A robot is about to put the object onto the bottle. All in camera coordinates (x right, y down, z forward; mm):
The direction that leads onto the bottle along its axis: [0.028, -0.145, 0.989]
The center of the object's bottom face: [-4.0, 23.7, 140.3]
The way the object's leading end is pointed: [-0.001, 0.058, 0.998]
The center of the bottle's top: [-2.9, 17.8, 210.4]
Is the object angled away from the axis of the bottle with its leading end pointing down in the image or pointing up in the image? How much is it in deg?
12 degrees down
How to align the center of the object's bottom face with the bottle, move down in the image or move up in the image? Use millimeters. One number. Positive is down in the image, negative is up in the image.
4.4
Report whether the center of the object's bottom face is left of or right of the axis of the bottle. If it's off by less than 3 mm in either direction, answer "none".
none
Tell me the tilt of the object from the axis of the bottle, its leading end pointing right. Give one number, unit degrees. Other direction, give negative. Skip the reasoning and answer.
-2
